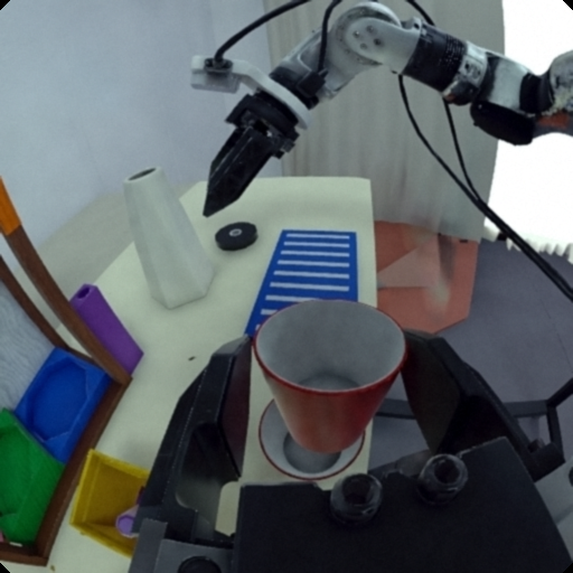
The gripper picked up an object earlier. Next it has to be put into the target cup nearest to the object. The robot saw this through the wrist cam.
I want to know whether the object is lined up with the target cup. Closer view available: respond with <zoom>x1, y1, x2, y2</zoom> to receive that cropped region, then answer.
<zoom>240, 320, 450, 530</zoom>
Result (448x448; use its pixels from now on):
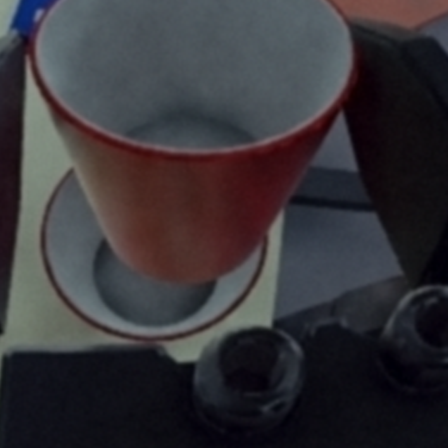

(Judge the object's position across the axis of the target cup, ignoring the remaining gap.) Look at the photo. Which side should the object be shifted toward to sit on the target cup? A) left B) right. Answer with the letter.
A

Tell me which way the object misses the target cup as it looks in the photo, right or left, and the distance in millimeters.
Right, 6.8 millimeters

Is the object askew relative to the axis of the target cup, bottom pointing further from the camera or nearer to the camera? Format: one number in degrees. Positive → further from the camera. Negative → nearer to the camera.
-16

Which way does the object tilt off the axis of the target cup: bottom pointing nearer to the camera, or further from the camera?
nearer

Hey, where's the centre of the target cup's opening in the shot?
(154, 231)

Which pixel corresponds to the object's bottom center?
(185, 215)

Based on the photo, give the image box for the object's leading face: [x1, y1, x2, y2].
[102, 156, 266, 285]

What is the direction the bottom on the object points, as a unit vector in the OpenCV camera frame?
[0.06, 0.90, 0.44]

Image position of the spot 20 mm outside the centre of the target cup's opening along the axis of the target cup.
(153, 202)

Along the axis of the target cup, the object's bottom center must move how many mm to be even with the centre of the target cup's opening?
11.7 mm

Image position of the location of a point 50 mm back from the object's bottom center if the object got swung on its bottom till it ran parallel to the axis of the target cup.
(195, 102)

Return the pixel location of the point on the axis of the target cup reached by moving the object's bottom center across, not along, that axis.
(153, 215)

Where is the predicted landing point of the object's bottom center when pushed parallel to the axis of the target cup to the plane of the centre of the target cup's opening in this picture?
(183, 231)
